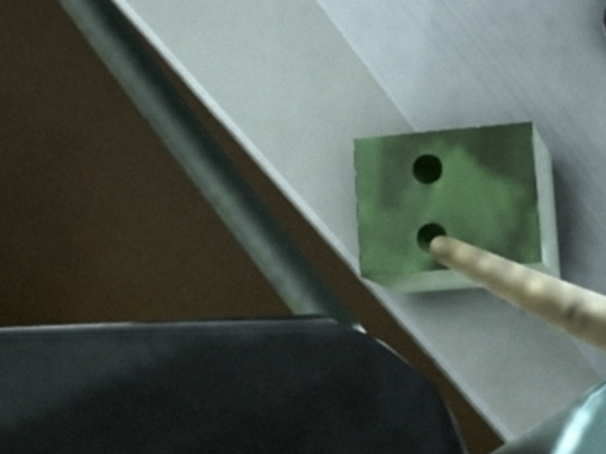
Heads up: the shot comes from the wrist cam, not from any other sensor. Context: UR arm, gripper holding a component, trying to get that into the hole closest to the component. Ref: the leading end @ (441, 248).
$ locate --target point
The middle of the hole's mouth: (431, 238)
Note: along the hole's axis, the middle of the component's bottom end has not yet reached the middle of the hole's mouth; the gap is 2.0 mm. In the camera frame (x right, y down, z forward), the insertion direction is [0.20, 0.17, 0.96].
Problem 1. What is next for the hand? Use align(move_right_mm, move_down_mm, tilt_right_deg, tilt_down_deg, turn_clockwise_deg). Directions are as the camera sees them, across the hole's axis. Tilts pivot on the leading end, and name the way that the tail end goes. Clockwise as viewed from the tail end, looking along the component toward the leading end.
align(-2.5, -2.6, -17, -10, 0)
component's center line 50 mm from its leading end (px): (476, 263)
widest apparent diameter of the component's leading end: 27 px
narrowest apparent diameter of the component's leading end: 26 px
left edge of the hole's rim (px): (416, 238)
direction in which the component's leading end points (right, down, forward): [-0.09, 0.01, 1.00]
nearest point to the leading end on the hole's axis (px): (430, 237)
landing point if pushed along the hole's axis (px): (443, 249)
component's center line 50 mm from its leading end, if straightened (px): (394, 217)
